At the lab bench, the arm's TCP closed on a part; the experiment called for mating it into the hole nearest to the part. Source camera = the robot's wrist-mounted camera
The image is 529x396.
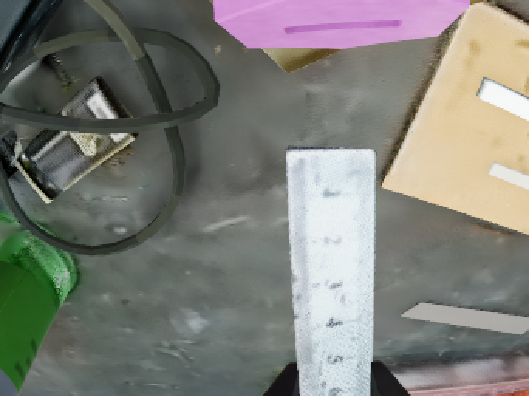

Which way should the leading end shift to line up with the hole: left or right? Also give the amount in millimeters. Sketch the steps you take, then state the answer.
Leading end at (332, 144), hole at (343, 25)
Gap along the axis ≈ 25.6 mm
Pushed straight in, it lands at (323, 27)
Its miss has a component of 19.3 px left
Scale that way ≈ 4.8 px/mm
Offset = 19.3 / 4.8 = 4.0 mm
Final answer: 4.0 mm right
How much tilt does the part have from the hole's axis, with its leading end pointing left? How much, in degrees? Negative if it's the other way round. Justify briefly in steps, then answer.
Leading end at (332, 144)
50 mm back along its center line: (335, 356)
If it were straight, that would be at (347, 355)
The difference has a component of 12.6 px left
At about 4.08 px/mm, that's 12.6 / 4.08 = 3.1 mm
Its rear end leans asin(3.1 / 50) = 4° that way, so its leading end points right
Final answer: -4
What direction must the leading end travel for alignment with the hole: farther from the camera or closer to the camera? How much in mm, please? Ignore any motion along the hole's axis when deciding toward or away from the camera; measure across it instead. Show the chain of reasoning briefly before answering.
Leading end at (332, 144), hole at (343, 25)
Gap along the axis ≈ 25.6 mm
Pushed straight in, it lands at (323, 27)
Its miss has a component of 0.0 px closer to the camera
Scale that way ≈ 1.12 px/mm
Offset = 0.0 / 1.12 = 0.0 mm
Final answer: 0.0 mm
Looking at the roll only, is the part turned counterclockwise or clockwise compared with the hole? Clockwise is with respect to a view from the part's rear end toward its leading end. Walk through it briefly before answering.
Across its leading end, its midline runs from (287, 146) to (374, 144)
Matched to the hole, that would run from (287, 145) to (377, 144)
So it's rolled about 16° clockwise
Final answer: clockwise
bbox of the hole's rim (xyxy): [282, 20, 404, 34]
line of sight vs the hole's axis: 76°
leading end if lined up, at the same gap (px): (351, 143)
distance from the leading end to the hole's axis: 4.0 mm
